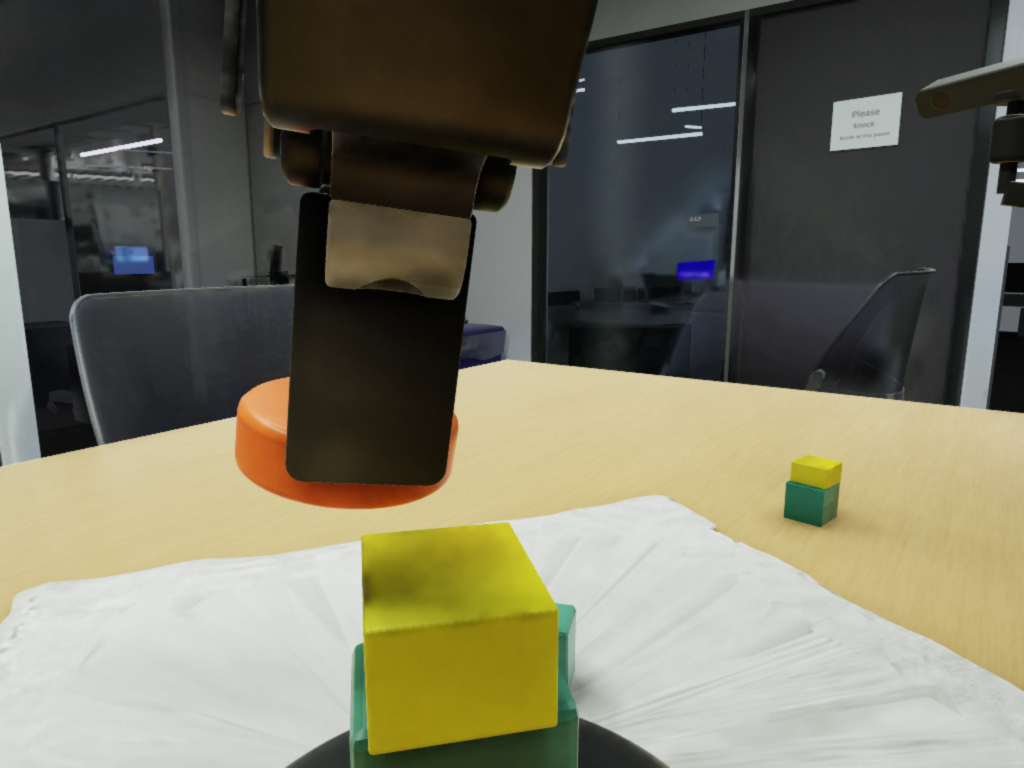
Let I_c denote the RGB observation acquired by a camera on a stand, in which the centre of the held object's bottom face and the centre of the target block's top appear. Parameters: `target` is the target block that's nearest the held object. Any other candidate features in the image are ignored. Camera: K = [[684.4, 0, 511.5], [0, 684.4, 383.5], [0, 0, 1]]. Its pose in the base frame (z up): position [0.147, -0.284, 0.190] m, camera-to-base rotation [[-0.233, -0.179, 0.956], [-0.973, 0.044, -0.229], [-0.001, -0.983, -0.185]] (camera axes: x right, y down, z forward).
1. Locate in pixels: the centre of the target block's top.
x=448, y=566
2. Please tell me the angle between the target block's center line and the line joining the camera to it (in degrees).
65
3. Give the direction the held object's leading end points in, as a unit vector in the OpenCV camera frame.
[-0.16, 0.95, 0.27]
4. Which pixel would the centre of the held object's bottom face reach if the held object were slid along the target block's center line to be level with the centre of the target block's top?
x=351, y=558
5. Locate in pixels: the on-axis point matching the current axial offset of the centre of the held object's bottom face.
x=446, y=469
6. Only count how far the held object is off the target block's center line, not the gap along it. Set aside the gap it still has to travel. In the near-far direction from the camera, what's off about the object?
It's too far from the camera.
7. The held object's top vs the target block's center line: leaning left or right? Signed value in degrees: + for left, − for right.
-8
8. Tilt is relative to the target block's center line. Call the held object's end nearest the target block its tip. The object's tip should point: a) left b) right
b
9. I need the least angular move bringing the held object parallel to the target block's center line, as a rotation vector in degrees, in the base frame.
[-8, 7, 0]
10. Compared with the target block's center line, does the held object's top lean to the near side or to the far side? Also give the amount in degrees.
7° to the near side
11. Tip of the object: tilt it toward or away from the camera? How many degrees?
Toward, 7°
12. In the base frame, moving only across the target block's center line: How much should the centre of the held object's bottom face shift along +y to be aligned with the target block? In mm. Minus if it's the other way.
-16
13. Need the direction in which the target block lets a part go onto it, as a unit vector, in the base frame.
[0.00, 0.00, -1.00]
